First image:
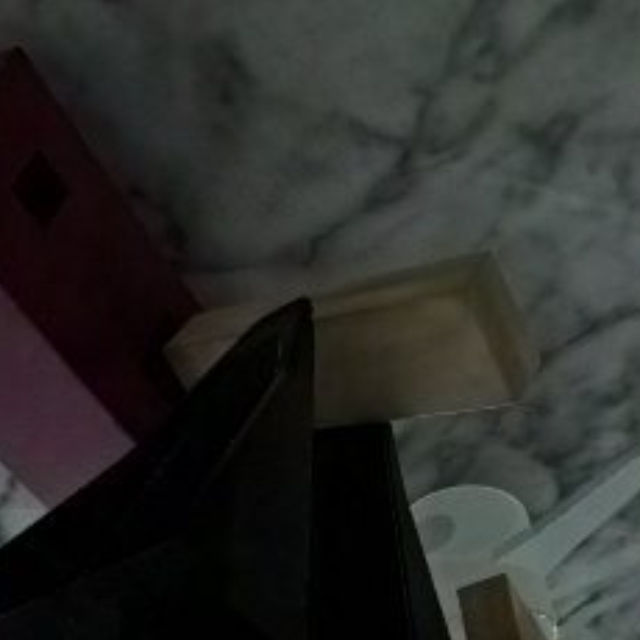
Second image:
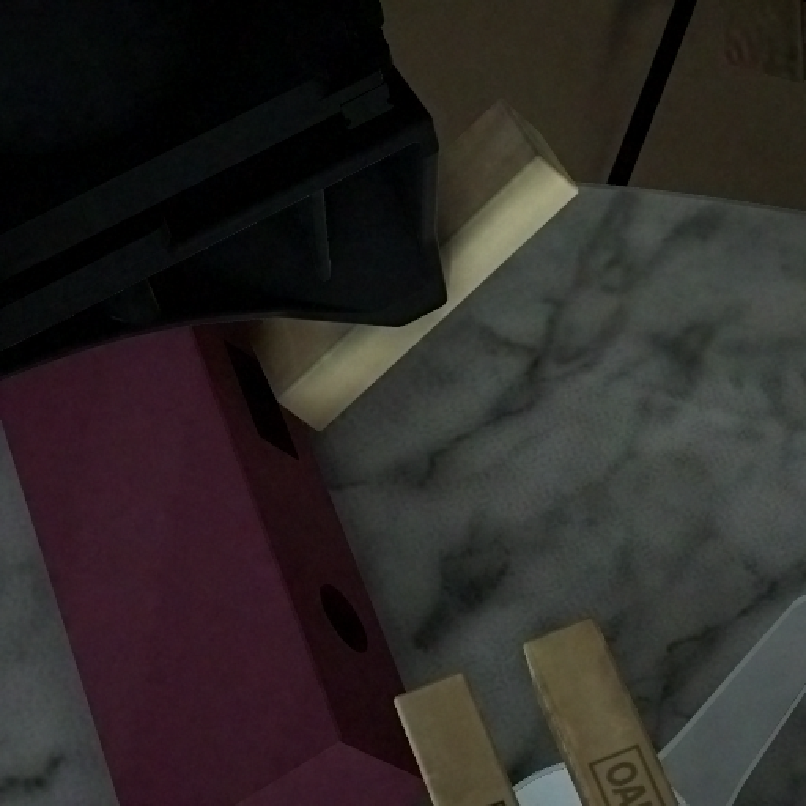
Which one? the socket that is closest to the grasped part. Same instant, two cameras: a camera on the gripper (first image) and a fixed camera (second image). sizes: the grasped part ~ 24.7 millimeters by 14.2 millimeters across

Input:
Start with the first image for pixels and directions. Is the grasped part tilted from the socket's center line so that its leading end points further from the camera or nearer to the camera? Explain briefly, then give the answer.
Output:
If it were straight, the grasped part would be seen about 53° from end-on
It's seen about 44° from end-on
Its tail end leans 53 - 44 = 9° nearer to the camera, so its leading end points further from the camera
=> Further

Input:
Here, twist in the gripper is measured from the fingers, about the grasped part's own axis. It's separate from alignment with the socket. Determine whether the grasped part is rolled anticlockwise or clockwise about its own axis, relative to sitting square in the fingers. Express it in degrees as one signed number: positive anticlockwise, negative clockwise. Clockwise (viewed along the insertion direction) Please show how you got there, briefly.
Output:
Across its leading end, its midline runs from (176, 331) to (232, 420)
Square in the fingers, that would run from (170, 339) to (237, 411)
So it's rolled about 13° clockwise
=> -13

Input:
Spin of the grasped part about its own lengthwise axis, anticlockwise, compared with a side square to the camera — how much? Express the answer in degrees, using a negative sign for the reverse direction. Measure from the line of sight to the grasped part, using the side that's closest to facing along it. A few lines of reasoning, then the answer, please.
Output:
Across its leading end, its midline runs from (176, 331) to (232, 420)
Square to the camera, that would run from (195, 321) to (214, 432)
So it's rolled about 30° anticlockwise
=> 30

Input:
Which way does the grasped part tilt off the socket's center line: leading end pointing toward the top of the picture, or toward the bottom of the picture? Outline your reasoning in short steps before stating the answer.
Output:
Leading end at (204, 376)
50 mm back along its center line: (389, 346)
If it were straight, that would be at (411, 364)
The difference has a component of 19.0 px toward the top of the picture
At about 5.22 px/mm, that's 19.0 / 5.22 = 3.6 mm
Its tail end leans asin(3.6 / 50) = 4° that way, so its leading end points toward the bottom of the picture
=> Down

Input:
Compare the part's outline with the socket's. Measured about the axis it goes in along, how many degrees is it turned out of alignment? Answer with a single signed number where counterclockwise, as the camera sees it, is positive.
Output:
-15 degrees

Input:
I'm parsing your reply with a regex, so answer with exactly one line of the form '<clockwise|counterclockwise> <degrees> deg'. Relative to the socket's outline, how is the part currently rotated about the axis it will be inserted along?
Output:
clockwise 15 deg
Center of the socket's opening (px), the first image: (184, 377)
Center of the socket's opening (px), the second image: (261, 399)
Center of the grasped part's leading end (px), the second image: (282, 385)
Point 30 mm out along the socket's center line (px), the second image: (374, 325)
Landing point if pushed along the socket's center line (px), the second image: (260, 399)
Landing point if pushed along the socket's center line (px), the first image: (183, 377)
